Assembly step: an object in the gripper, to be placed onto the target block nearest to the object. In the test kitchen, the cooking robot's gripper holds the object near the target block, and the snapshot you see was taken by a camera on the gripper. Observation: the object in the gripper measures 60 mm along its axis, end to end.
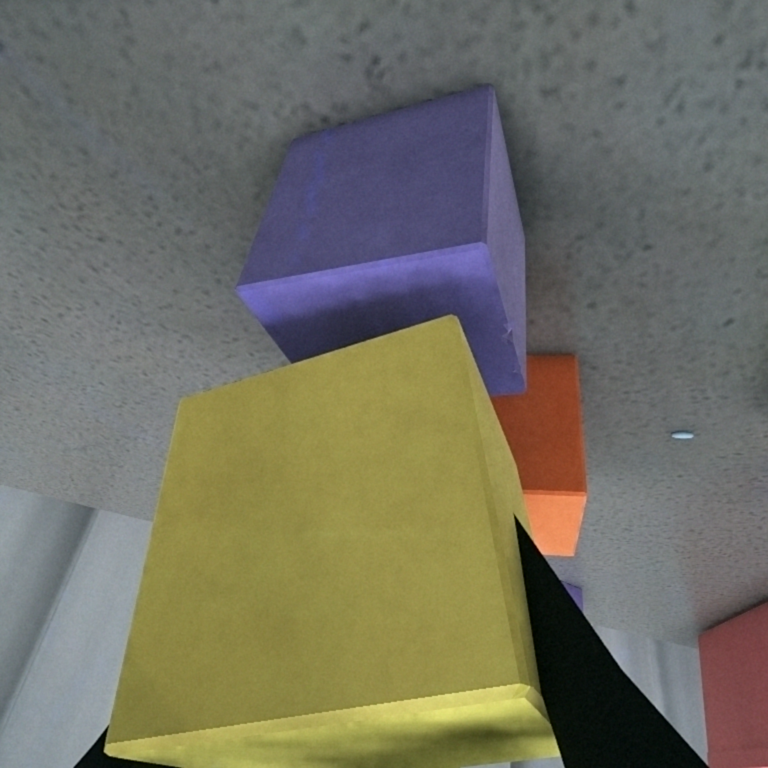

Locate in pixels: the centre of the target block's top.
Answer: [389, 346]
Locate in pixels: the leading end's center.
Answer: [364, 433]
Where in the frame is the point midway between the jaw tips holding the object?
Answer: [370, 532]
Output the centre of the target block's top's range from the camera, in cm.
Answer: 13.3 cm
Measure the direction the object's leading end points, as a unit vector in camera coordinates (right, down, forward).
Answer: [-0.06, -0.77, 0.64]
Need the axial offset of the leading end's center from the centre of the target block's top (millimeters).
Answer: 20
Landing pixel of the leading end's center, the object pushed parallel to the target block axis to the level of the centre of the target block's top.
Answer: [377, 359]
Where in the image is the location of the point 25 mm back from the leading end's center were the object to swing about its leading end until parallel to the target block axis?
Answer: [344, 544]
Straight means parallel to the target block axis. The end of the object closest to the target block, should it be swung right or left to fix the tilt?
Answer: It should be swung right.
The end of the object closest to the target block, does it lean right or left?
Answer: It leans left.
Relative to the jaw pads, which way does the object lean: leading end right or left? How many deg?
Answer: 0.2 degrees left
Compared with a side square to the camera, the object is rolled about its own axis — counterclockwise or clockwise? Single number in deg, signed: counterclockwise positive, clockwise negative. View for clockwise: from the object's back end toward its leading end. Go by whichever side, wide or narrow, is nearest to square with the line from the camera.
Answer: 21.2
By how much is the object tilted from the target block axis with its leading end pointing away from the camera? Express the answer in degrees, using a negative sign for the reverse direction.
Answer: 6.3
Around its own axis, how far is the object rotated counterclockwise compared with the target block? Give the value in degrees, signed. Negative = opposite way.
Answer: 1.4
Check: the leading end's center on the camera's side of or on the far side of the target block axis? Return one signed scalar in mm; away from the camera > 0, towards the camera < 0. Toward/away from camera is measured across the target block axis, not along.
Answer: 6
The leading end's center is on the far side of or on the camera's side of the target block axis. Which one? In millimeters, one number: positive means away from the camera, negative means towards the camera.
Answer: 6
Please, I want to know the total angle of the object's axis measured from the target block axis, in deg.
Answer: 11.9
